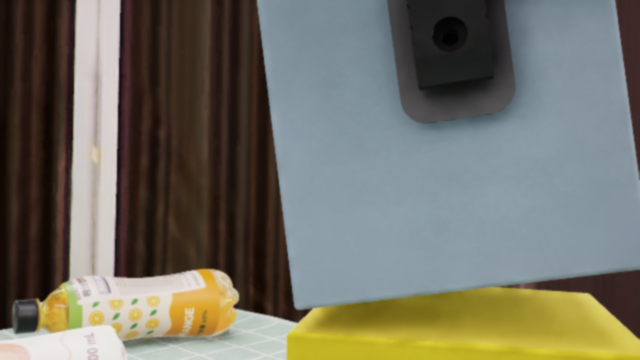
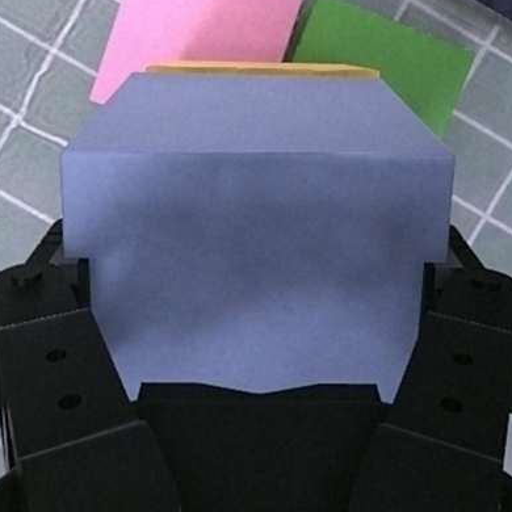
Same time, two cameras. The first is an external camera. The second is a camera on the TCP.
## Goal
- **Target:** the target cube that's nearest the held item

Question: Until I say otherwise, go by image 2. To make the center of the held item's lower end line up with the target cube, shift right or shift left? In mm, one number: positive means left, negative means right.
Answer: -1.7

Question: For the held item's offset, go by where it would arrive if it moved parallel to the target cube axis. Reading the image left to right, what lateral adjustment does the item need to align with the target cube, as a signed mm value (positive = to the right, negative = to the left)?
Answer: +1.7 mm

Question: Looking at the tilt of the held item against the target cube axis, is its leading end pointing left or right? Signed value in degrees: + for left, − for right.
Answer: 0

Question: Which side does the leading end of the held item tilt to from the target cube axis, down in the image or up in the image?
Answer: Up

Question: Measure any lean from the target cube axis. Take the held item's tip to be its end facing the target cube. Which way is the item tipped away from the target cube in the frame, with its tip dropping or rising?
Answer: rising

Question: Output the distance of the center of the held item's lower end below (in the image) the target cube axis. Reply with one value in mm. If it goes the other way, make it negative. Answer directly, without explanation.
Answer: 0.2
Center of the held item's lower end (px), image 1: [464, 270]
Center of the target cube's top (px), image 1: [464, 306]
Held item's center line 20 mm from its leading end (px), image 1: [453, 190]
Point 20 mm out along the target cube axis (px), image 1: [466, 224]
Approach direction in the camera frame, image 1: [-0.03, 1.00, 0.01]
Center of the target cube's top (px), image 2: [260, 184]
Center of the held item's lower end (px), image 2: [255, 191]
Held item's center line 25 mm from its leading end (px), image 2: [255, 228]
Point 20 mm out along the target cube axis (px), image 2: [261, 199]
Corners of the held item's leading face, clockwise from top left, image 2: [131, 70], [383, 76], [368, 301], [136, 298]
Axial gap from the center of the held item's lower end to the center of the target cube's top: 8.4 mm
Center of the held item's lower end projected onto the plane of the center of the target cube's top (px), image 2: [255, 185]
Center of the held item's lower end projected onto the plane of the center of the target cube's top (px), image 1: [463, 304]

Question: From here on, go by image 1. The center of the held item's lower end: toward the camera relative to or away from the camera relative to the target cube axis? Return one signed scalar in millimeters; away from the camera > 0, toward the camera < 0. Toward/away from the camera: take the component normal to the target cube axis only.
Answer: 1.7
